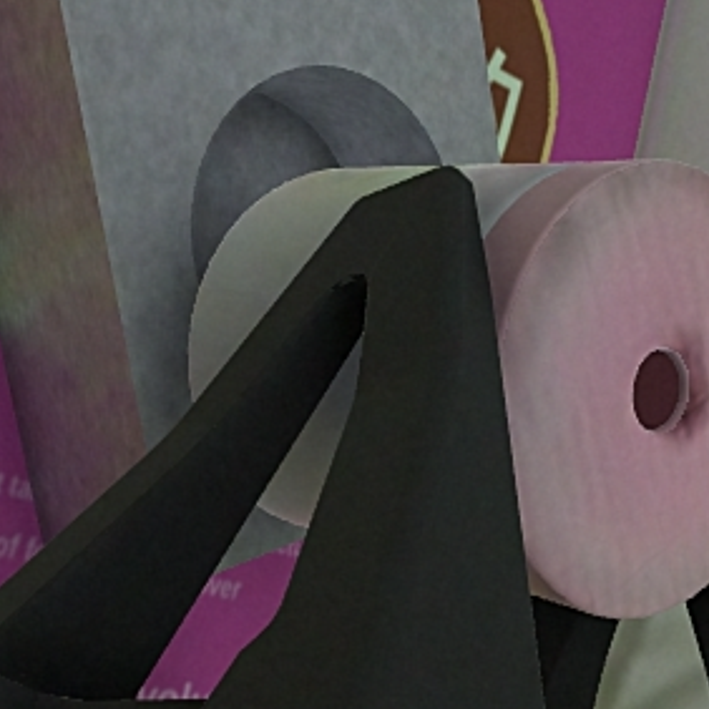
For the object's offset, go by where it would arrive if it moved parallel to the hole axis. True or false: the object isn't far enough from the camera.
True

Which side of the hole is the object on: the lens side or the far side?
the lens side

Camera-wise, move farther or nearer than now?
Farther

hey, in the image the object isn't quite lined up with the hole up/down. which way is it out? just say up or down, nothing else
down

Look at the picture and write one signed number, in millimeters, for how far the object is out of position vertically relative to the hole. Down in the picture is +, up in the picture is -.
+16 mm

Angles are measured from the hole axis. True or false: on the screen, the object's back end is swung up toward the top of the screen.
False

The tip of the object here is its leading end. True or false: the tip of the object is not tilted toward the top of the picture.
False

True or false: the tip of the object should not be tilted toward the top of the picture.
True
